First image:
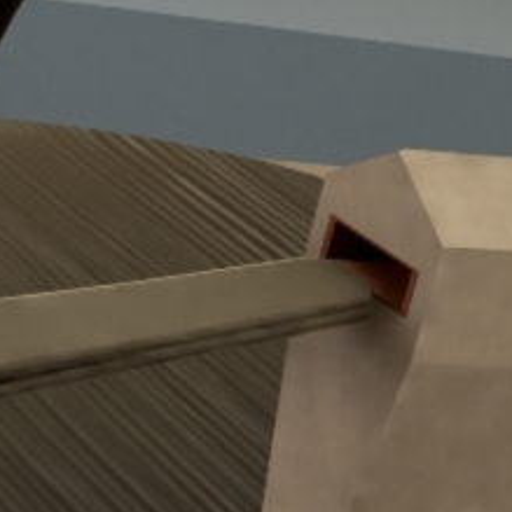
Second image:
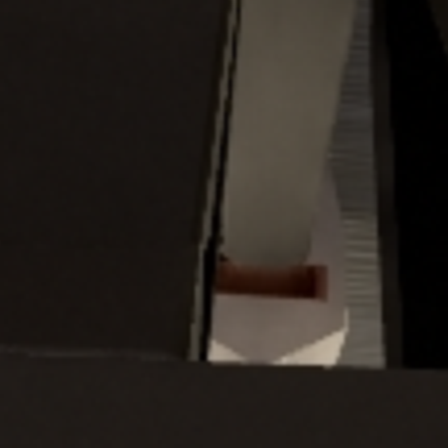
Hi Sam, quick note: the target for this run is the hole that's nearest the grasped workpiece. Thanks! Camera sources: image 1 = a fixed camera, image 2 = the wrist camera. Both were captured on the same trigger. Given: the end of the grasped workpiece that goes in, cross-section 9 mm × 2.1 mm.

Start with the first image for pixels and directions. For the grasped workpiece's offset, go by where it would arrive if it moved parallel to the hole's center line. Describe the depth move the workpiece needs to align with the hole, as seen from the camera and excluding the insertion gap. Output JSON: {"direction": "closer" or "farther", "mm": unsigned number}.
{"direction": "closer", "mm": 0.6}
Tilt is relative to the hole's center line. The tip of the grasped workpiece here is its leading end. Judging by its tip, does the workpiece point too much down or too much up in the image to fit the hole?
up
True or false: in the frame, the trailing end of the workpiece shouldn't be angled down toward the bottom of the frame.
True
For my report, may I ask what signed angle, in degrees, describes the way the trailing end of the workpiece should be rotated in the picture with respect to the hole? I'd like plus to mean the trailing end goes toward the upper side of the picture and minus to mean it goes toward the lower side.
+10°
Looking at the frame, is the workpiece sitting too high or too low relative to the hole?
Too low
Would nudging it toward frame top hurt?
No
